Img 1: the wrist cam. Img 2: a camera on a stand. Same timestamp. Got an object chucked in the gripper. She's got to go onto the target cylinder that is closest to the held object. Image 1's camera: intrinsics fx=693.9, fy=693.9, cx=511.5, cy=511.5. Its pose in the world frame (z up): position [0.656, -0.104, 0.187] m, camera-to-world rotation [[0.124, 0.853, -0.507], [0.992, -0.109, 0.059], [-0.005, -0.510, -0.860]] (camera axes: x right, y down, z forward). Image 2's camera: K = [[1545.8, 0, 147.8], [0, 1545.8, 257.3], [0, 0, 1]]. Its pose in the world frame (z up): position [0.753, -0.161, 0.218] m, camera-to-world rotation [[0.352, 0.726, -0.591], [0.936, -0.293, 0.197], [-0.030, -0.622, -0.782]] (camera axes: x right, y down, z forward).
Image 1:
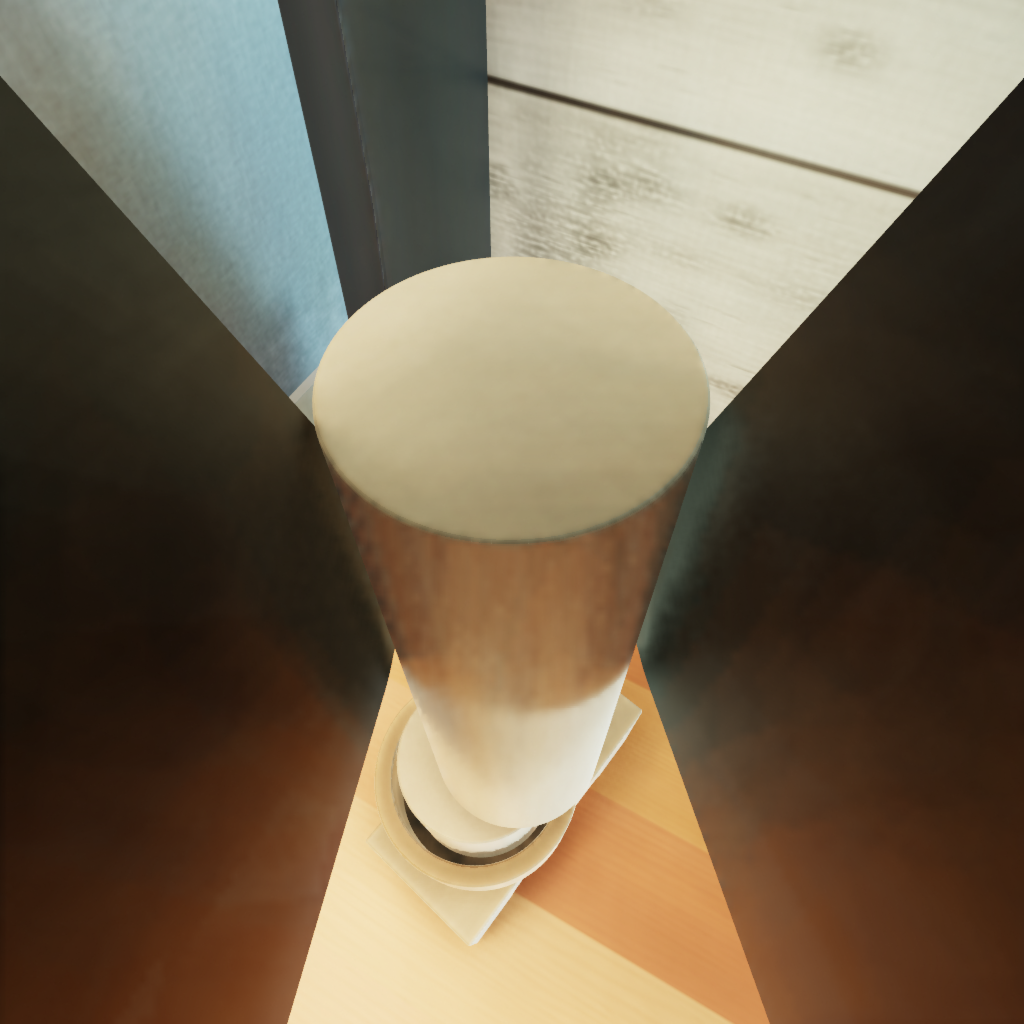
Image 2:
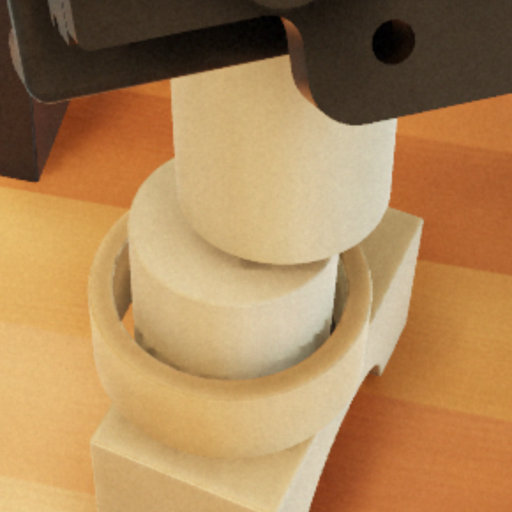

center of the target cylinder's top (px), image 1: (476, 755)
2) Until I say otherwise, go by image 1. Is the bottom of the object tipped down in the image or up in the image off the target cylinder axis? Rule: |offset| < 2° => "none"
down
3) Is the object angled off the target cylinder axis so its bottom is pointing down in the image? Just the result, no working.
yes
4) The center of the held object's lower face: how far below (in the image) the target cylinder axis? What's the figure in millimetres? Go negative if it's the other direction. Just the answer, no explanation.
-1.9
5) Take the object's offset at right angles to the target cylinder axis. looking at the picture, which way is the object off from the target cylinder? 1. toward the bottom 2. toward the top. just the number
2
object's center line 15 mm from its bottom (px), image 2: (284, 104)
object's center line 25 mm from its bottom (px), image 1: (516, 691)
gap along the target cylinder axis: 2.4 mm
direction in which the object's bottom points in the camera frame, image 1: [0.01, 0.57, 0.82]
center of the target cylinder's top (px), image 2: (234, 219)
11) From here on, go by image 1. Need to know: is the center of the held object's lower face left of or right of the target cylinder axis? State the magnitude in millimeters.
7.3 mm right
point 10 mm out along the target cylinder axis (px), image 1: (473, 743)
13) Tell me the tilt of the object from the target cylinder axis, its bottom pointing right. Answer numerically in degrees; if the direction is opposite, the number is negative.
0
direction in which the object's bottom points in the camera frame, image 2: [0.05, 0.67, 0.74]
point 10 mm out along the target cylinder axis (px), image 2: (235, 170)
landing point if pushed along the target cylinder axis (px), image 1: (517, 744)
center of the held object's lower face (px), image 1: (517, 741)
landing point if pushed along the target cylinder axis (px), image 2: (282, 198)
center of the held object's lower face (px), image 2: (282, 187)
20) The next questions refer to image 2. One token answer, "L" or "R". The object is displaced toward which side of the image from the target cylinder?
R
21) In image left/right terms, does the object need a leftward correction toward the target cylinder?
Yes
